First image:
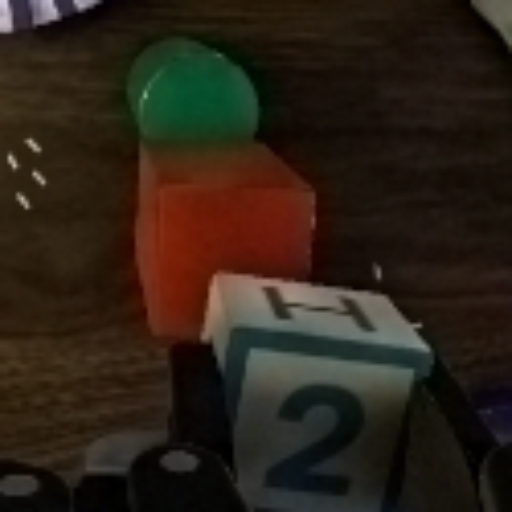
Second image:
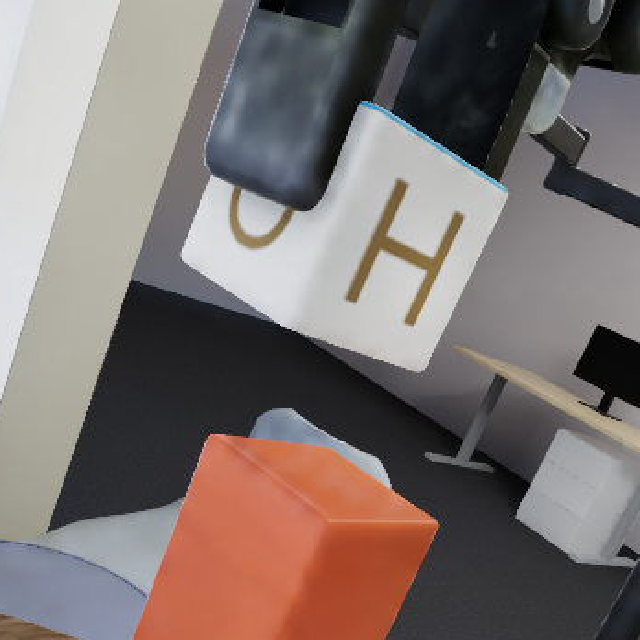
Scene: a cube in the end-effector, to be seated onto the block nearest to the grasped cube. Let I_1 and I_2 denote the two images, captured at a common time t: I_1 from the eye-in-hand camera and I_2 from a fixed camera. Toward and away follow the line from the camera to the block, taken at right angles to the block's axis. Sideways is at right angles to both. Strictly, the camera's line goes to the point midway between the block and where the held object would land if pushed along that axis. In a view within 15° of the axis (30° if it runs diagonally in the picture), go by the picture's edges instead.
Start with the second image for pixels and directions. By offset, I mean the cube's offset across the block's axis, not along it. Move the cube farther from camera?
No
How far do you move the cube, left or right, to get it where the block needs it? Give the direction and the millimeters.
13.5 mm right
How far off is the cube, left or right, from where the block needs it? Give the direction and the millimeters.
13.5 mm left
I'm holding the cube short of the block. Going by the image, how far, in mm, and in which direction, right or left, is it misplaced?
13.5 mm, left
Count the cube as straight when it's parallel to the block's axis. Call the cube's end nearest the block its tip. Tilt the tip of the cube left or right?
Right
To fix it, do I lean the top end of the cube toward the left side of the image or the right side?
Left side
